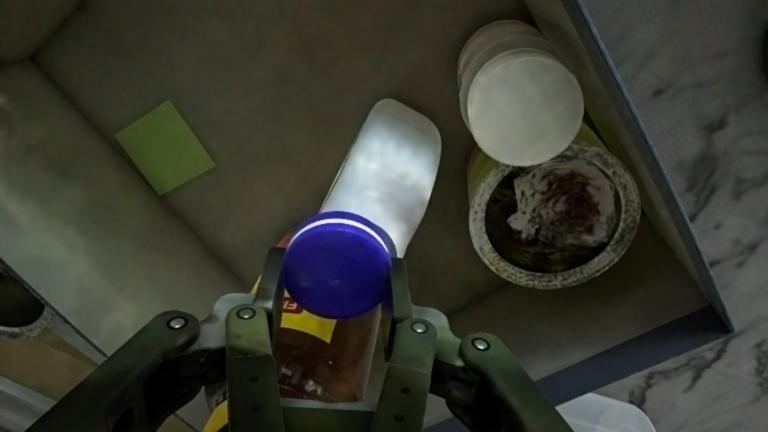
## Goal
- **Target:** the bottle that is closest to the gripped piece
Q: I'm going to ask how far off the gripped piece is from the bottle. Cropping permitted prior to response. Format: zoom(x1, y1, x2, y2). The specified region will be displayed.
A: zoom(230, 160, 410, 340)
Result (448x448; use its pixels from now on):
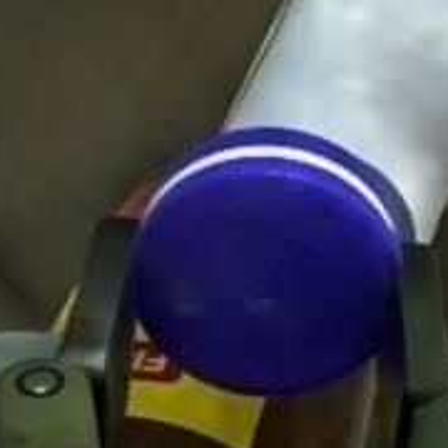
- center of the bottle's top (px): [314, 237]
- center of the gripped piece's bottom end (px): [272, 239]
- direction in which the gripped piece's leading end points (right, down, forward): [-0.01, -0.46, 0.89]
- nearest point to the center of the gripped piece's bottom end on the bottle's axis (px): [310, 251]
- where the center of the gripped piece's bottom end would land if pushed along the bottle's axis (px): [277, 225]
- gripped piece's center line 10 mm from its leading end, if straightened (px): [259, 273]

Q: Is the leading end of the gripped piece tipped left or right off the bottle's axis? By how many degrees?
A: 7 degrees left

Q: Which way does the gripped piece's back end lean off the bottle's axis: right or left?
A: right

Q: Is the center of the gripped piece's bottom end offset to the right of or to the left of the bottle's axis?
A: left

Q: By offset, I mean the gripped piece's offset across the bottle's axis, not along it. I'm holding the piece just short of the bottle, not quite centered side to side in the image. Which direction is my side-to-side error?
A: Leftward.
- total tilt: 7 degrees
